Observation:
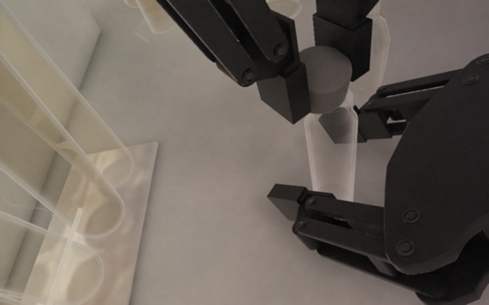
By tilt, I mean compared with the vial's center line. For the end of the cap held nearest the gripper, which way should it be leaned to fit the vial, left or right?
left
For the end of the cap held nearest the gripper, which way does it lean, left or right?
right
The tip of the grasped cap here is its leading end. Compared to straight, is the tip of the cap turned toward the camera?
No
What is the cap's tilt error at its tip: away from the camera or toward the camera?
The tip is off by 9° away from the camera.
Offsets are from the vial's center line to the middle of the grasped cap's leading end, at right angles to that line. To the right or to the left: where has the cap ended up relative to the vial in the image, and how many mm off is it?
To the left, 4.1 mm
